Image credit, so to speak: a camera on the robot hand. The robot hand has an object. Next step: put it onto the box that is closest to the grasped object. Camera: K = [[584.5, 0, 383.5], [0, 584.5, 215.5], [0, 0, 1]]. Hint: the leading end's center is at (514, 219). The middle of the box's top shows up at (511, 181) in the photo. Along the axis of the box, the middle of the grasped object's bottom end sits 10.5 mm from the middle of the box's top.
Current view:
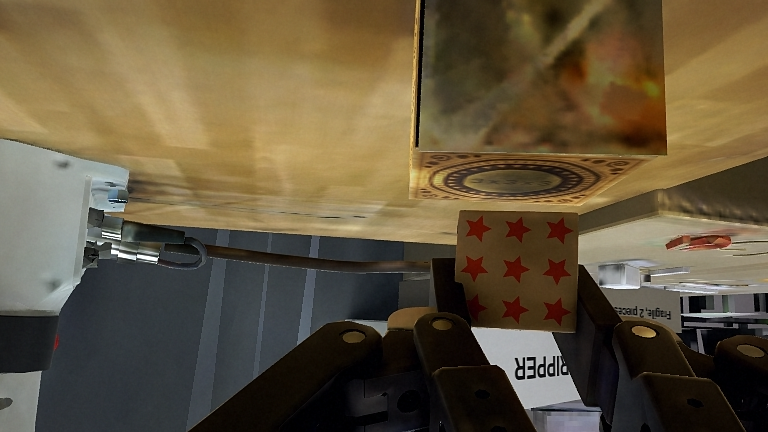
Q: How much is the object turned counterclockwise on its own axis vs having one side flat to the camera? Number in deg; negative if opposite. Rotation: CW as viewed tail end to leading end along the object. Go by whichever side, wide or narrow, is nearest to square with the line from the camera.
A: -2
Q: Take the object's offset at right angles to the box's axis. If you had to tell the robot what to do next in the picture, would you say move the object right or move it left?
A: I'd say move it left.
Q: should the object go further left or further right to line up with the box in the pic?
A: further left
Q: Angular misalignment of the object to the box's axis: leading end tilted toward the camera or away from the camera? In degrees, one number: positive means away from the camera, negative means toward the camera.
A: -1
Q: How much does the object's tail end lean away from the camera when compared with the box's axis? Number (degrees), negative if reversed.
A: 1
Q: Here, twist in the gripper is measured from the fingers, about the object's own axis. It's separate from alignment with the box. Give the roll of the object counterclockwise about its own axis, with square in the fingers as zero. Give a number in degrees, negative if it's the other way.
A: 8
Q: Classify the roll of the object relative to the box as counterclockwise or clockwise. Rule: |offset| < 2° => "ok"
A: Counterclockwise
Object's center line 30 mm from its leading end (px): (512, 328)
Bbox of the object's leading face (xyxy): [457, 208, 579, 228]
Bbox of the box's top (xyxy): [407, 147, 661, 206]
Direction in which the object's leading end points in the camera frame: [0.05, -0.99, 0.16]
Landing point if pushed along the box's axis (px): (514, 182)
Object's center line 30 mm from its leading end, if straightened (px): (514, 328)
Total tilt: 1°
